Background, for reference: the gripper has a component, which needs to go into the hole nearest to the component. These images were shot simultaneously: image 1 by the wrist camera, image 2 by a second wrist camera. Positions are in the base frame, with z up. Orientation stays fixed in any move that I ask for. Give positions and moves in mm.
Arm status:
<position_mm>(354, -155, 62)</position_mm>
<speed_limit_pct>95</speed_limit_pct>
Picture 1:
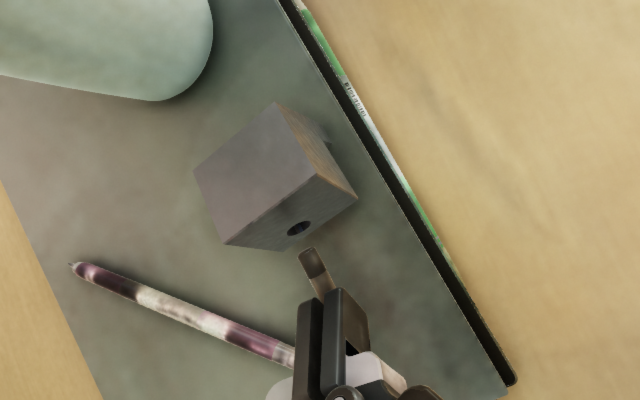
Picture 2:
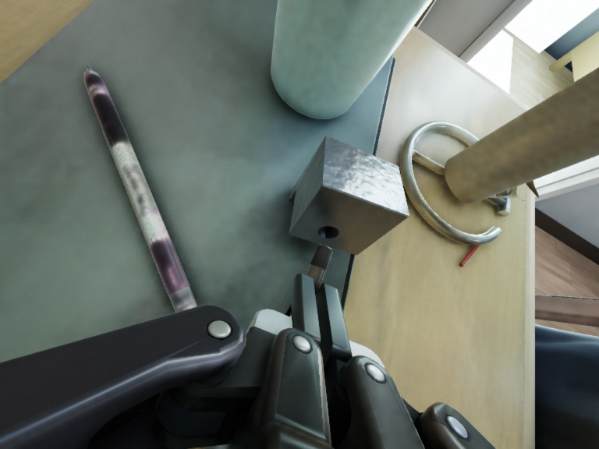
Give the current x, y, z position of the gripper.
(354, -155, 62)
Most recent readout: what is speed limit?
95%
